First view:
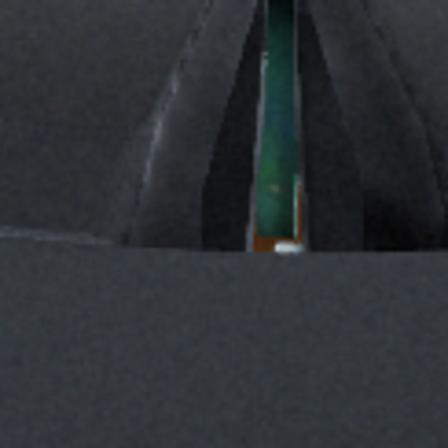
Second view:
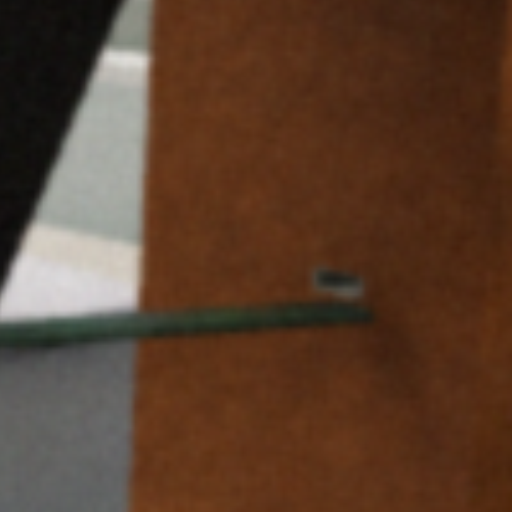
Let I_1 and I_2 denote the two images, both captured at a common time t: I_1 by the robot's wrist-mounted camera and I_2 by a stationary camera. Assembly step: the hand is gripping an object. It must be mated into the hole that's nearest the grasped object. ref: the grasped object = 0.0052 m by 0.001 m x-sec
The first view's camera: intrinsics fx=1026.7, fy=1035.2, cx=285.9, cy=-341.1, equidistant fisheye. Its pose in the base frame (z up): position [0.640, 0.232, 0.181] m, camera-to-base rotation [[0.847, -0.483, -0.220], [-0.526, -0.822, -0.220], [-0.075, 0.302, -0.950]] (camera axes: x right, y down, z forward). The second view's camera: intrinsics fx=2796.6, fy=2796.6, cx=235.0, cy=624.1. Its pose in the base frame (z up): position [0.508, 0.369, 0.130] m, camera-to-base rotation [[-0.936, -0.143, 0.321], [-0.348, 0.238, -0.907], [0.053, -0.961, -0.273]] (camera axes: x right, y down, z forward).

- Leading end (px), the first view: (275, 234)
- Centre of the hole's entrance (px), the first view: (299, 249)
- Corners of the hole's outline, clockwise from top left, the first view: (277, 242), (322, 245), (322, 255), (276, 252)
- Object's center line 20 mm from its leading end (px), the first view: (277, 126)
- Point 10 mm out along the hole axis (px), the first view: (301, 198)
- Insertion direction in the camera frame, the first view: [-0.01, 0.95, 0.30]
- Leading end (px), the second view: (355, 311)
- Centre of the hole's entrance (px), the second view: (338, 283)
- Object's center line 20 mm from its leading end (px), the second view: (160, 324)
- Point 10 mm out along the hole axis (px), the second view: (243, 289)
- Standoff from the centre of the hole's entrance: 0.6 mm
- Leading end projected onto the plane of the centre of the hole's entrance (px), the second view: (360, 310)
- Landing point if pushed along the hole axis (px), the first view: (275, 237)
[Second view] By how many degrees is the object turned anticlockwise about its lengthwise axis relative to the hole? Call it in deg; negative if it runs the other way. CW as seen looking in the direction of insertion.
-2
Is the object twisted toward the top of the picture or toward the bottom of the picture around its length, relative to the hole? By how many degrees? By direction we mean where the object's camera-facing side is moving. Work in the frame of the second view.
2 degrees down
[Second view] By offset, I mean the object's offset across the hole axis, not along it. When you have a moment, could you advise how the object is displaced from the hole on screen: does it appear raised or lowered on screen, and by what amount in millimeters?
Lowered, 2.4 mm
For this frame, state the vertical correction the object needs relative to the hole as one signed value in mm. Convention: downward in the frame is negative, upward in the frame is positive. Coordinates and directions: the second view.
+2.4 mm
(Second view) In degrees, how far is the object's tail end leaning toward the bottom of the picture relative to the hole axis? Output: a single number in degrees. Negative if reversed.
0
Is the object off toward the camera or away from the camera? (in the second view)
toward the camera
